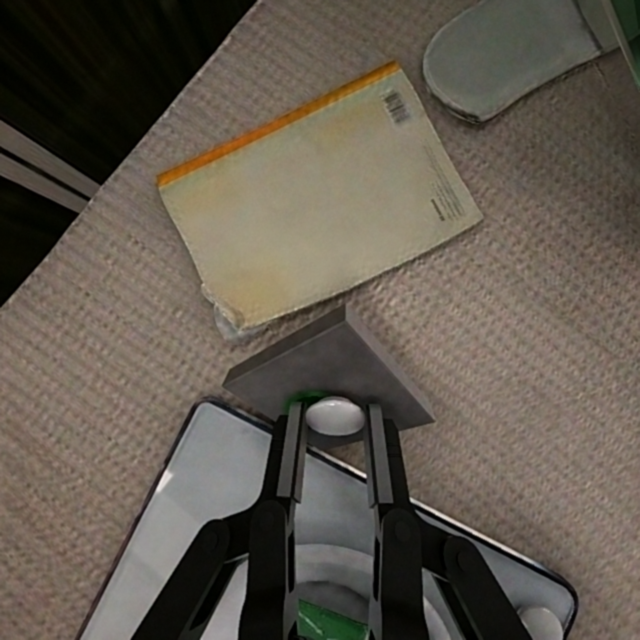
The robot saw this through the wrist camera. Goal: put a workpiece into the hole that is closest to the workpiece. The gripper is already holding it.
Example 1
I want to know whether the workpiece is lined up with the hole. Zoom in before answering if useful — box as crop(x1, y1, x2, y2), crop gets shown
crop(270, 320, 420, 470)
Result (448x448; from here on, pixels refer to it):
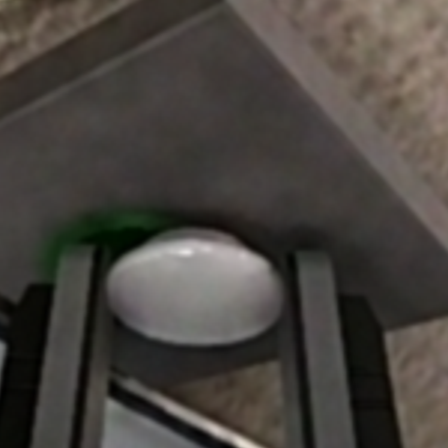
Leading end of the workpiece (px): (195, 261)
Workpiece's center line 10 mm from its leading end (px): (194, 318)
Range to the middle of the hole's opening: 14.1 cm
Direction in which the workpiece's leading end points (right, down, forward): [0.06, -0.63, 0.78]
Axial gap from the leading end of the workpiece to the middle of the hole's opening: 2.9 mm
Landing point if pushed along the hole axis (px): (195, 246)

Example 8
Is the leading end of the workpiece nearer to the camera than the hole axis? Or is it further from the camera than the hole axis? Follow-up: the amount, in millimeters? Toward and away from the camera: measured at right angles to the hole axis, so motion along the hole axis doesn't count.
11.5 mm nearer

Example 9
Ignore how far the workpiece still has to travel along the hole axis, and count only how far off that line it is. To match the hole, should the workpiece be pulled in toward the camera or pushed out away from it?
Pushed out
